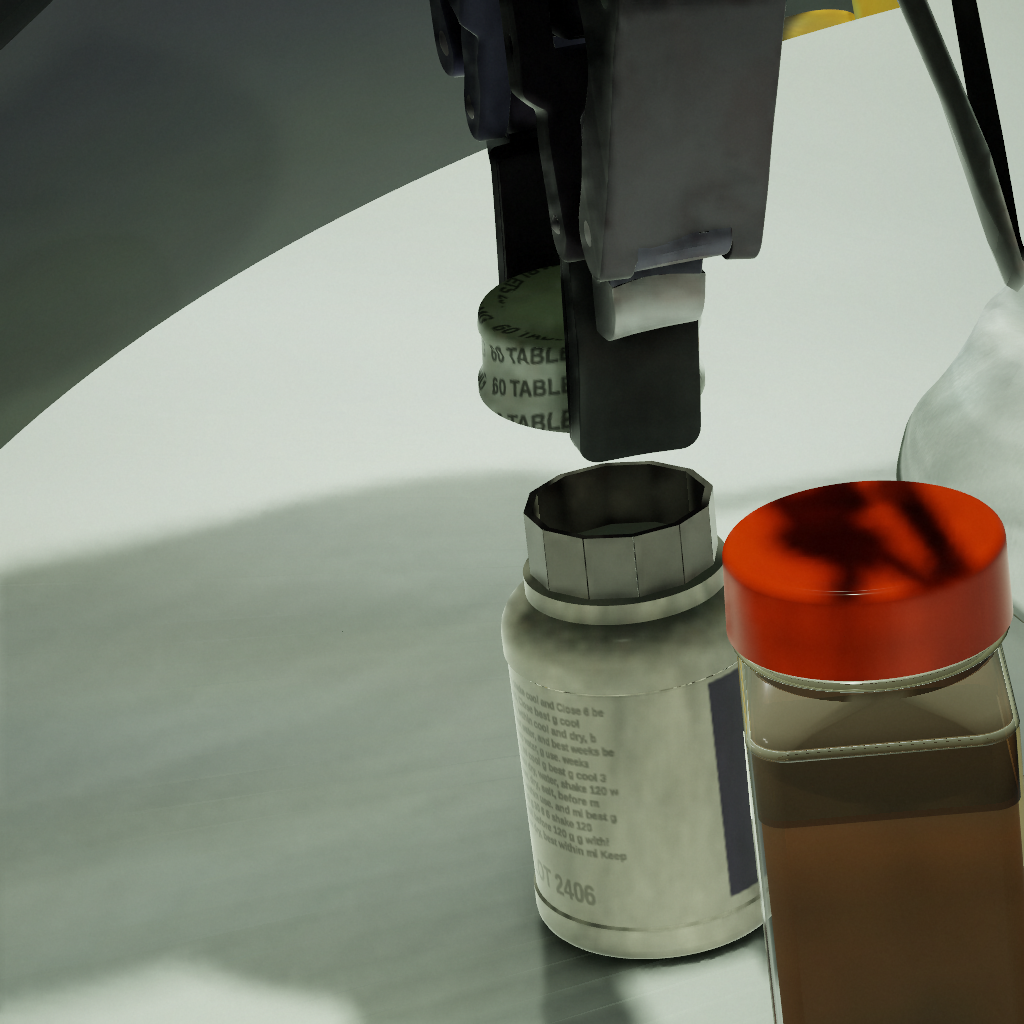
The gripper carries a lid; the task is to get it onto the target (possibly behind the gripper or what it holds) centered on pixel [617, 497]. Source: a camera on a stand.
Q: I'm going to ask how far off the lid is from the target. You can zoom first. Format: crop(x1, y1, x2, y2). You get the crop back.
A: crop(310, 220, 720, 630)
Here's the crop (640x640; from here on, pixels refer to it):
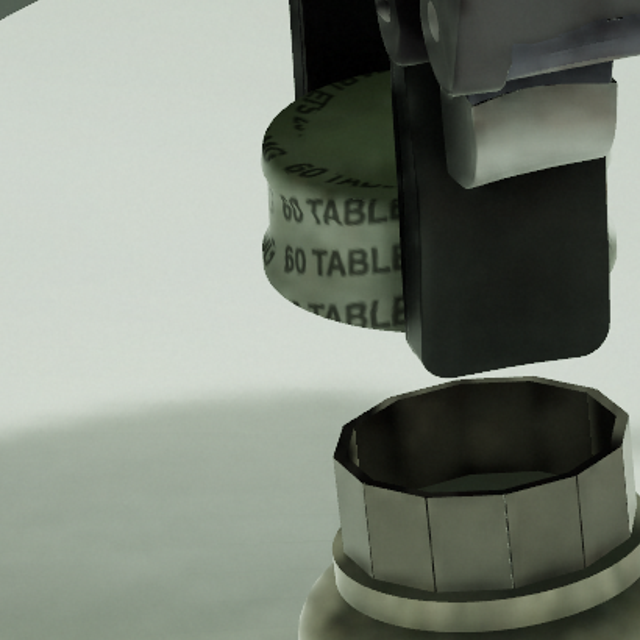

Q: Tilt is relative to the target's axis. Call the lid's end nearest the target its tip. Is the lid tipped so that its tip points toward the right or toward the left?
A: Its tip points toward the left.

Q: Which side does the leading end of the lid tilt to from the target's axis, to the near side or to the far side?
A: Far side

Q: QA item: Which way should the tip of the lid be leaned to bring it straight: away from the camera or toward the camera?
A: The tip should be leaned 3° toward the camera.
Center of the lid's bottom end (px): [439, 255]
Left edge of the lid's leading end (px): [263, 264]

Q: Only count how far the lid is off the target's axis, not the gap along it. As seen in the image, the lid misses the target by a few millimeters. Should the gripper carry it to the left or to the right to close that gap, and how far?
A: To the right, 2 mm
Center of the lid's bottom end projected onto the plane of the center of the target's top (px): [461, 439]
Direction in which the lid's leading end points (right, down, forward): [0.04, 0.89, 0.46]
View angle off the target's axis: 66°
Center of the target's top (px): [480, 433]
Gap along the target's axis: 22 mm
